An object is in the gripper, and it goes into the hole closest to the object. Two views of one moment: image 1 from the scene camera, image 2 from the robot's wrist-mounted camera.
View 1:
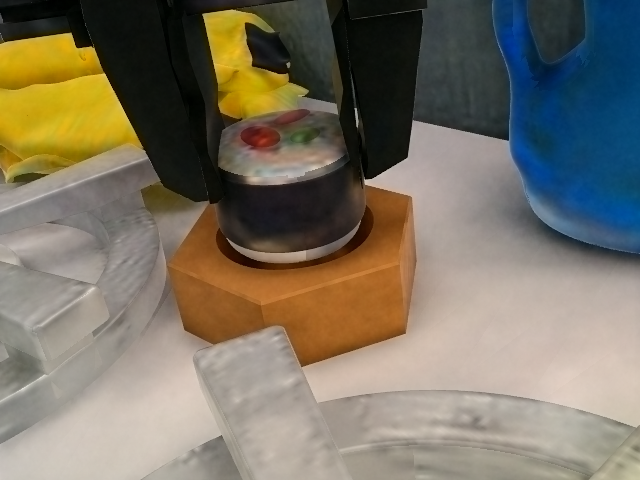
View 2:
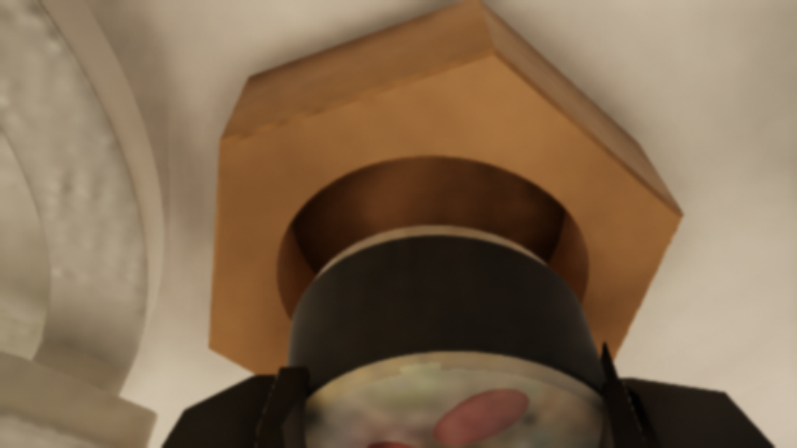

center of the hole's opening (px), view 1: (293, 227)
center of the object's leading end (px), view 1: (293, 228)
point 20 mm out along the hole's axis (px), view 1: (281, 150)
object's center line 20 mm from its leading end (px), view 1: (280, 151)
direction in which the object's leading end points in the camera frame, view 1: [0.12, 0.83, 0.55]
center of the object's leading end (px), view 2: (433, 317)
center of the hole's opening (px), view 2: (431, 288)
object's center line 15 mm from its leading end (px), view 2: (441, 416)
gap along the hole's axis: 2 mm
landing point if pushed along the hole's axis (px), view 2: (433, 309)
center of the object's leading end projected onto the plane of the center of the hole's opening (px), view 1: (294, 234)
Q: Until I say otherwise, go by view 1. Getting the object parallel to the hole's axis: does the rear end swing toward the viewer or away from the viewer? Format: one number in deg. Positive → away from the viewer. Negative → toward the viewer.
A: 3.8
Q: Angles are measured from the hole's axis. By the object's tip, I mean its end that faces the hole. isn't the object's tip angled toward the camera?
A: no
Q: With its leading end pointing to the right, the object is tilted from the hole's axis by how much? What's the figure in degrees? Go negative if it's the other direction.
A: -0.1
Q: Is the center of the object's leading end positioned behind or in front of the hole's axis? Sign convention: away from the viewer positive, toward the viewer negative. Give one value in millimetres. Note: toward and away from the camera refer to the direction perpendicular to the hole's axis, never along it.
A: -3
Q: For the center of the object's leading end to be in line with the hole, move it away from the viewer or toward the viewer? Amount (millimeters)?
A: away, 3 mm
